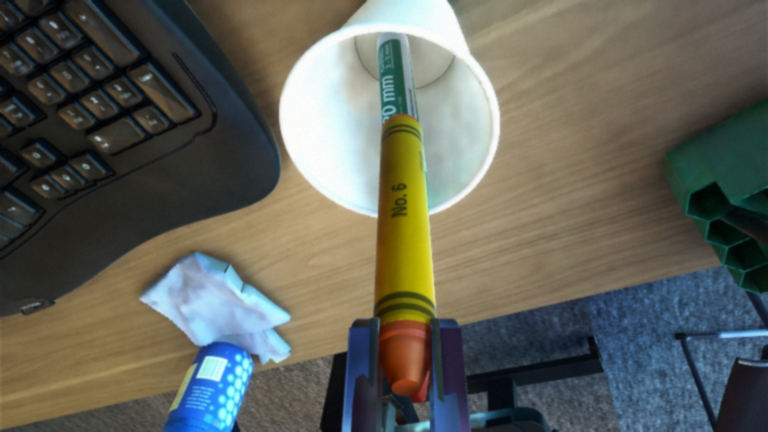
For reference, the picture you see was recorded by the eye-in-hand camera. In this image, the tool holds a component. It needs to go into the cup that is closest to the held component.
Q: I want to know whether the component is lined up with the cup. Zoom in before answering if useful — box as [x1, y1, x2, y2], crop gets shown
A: [150, 0, 540, 390]
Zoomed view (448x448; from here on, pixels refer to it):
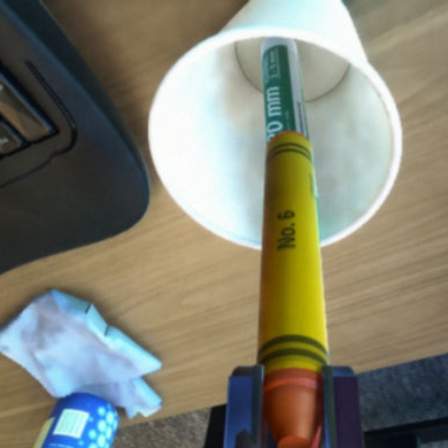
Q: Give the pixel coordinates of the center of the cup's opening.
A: (273,154)
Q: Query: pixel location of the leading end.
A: (288,150)
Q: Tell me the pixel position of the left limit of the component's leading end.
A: (266,147)
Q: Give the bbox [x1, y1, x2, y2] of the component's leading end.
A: [266, 129, 311, 170]
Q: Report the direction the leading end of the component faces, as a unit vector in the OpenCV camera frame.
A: [0.02, -0.63, 0.77]
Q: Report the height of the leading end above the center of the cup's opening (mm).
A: 2.8
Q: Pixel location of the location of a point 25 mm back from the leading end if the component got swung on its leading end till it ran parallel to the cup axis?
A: (281,190)
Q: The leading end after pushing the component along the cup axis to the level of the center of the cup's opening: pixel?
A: (289,146)
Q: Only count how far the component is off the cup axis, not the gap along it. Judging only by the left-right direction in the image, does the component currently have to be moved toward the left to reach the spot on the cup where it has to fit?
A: Yes
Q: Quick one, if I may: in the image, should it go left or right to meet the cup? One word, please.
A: left
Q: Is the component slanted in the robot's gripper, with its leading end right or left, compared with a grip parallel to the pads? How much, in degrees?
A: 0°
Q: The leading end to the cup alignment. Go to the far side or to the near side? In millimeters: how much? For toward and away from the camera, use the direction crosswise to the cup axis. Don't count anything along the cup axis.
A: 4.3 mm to the far side
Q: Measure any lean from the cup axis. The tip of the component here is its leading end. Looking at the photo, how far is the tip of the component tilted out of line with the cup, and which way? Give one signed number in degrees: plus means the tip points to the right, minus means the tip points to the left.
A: -5°
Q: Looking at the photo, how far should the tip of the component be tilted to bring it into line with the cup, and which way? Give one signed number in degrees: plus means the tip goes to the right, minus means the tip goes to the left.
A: 5°
